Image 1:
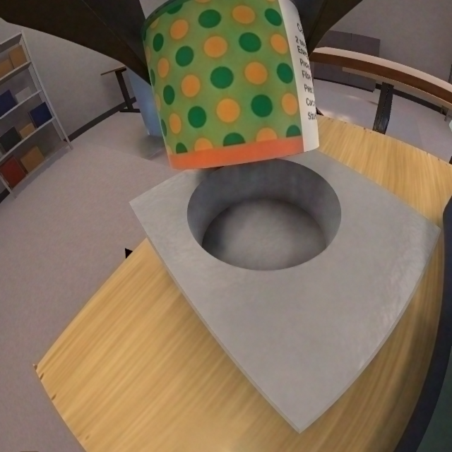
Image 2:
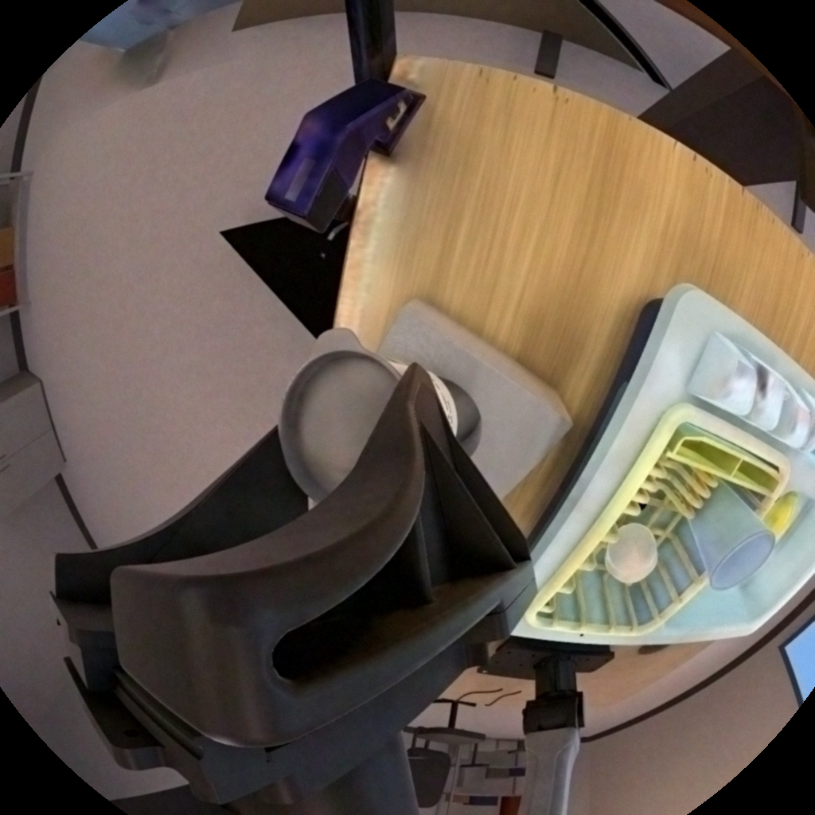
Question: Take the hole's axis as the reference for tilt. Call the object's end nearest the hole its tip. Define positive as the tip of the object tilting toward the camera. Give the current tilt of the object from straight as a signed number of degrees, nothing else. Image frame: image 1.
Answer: 25

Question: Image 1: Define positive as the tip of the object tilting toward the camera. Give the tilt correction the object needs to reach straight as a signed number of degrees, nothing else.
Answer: -25

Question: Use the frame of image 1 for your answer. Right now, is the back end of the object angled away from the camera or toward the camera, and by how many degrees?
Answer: Away from the camera, 25 degrees

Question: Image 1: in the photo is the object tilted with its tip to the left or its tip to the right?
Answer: right

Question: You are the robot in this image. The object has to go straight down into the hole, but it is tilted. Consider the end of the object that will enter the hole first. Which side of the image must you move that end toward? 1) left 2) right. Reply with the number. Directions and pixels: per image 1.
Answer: 1

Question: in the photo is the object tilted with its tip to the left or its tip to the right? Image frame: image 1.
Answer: right

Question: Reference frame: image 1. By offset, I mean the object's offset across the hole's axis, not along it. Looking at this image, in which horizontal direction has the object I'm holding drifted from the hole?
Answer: To the left.

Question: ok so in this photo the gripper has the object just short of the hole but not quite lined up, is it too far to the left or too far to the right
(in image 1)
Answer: too far to the left

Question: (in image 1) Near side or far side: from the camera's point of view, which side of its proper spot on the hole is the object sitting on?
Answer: Far side

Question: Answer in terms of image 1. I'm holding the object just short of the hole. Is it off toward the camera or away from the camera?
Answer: It's off away from the camera.

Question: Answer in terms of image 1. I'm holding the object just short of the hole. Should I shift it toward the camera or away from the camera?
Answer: I should shift it toward the camera.
